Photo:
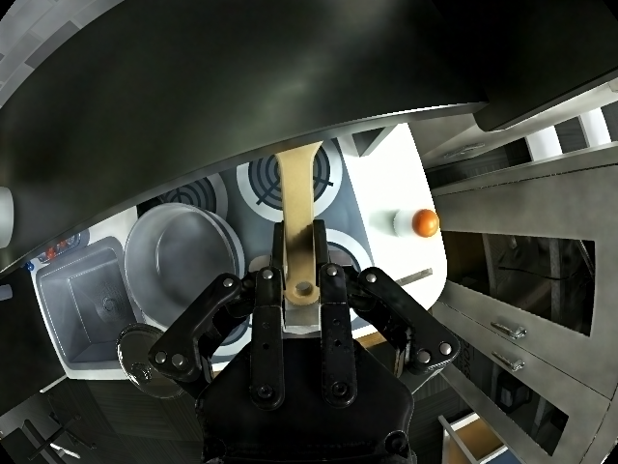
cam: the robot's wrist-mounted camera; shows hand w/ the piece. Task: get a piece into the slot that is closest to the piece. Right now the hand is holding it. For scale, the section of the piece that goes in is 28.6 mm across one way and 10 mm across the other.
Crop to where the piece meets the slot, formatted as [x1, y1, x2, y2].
[200, 180, 390, 370]
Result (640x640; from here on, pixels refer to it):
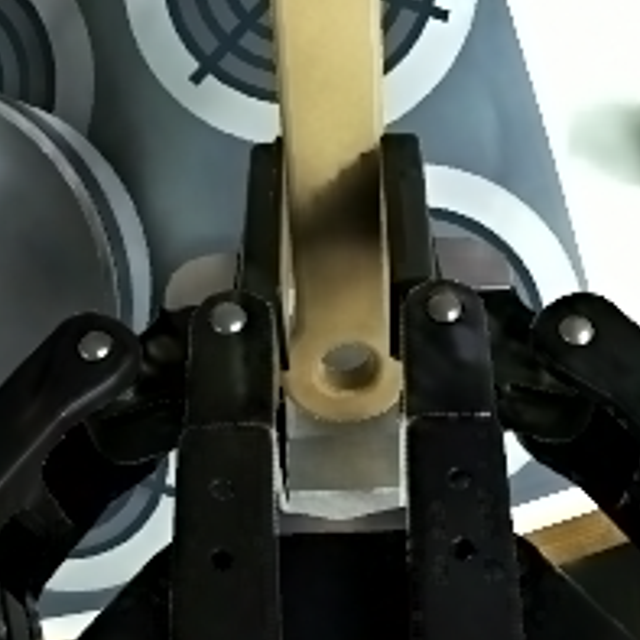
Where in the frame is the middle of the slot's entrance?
(356, 411)
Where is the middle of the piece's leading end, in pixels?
(348, 411)
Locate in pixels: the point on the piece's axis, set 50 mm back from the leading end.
(335, 200)
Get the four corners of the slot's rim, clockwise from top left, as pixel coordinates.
(282, 390), (428, 384), (435, 431), (280, 437)
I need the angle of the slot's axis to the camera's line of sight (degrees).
45°
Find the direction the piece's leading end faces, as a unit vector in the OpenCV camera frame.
[0.04, 0.92, 0.38]
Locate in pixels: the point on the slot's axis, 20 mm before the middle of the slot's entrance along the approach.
(353, 343)
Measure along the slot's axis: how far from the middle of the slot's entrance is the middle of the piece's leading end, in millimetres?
2.7 mm
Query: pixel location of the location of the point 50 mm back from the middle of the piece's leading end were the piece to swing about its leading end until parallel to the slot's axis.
(339, 217)
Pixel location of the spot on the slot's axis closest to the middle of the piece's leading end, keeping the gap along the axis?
(356, 402)
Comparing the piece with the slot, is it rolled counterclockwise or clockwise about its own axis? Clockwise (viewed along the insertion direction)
counterclockwise
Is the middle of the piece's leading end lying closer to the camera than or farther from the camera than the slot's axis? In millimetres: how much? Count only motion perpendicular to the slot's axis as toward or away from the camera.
closer, 2.6 mm
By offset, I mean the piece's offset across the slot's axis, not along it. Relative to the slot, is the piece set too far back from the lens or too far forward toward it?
Too far forward toward the lens, 2.6 mm.
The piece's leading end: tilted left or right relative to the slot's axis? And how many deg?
right, 1°
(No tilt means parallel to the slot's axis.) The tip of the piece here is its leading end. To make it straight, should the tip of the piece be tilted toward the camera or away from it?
The tip should be tilted 8° away from the camera.
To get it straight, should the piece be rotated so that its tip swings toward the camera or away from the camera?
Away from the camera
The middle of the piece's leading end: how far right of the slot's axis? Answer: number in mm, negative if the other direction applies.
-1.7
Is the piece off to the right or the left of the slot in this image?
The left
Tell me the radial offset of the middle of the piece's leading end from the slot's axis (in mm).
3.1 mm
